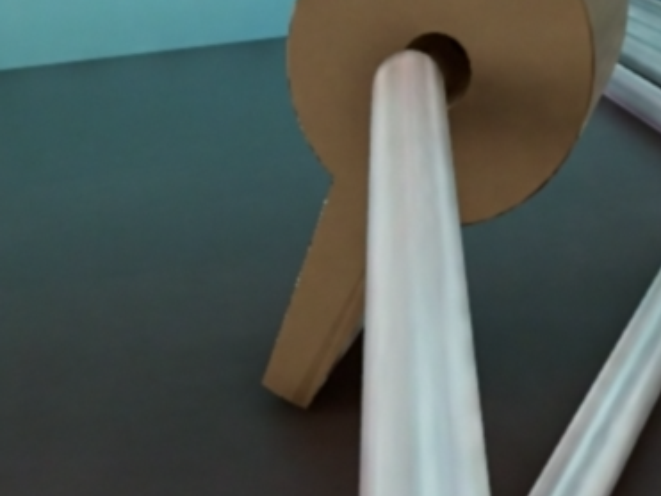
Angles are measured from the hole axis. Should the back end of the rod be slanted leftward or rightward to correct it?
It should be slanted leftward.
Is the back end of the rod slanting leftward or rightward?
It slants rightward.
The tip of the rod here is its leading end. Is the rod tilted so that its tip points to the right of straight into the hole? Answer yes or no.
no
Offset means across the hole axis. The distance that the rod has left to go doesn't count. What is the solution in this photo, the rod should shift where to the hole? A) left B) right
B
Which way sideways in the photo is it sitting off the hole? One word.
left
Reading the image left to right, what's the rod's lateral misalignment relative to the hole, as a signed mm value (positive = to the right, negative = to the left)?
-2.6 mm
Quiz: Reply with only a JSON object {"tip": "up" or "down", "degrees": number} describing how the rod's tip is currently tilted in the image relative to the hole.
{"tip": "up", "degrees": 2}
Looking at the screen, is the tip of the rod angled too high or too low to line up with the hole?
Too high
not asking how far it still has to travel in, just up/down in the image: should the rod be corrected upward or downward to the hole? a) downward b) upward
b
